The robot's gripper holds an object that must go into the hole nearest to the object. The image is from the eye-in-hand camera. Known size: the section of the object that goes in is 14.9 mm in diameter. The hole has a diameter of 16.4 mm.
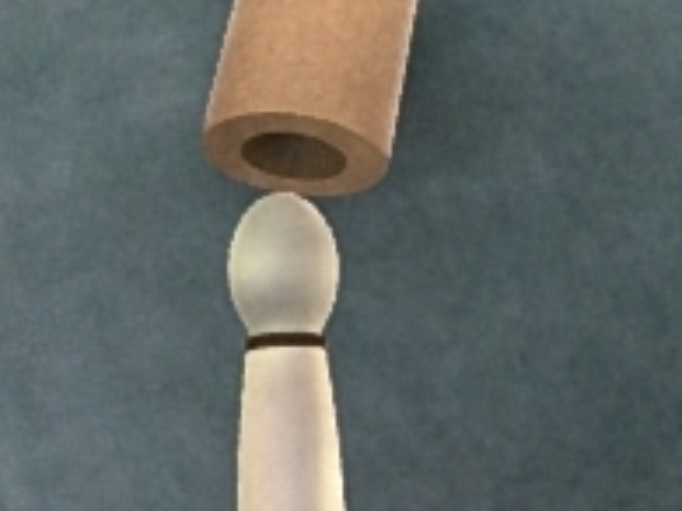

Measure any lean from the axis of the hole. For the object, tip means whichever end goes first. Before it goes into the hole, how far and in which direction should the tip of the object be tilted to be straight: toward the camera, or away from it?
8.6° away from the camera
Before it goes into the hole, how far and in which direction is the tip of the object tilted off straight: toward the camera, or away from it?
8.6° toward the camera
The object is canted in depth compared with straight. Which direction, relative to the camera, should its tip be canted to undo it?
Away from the camera
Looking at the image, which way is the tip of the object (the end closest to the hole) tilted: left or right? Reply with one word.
left
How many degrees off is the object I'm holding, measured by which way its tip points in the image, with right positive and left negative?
-11.2°
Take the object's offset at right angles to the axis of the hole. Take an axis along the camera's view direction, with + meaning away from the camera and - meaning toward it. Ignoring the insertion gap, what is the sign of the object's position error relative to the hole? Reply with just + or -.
-
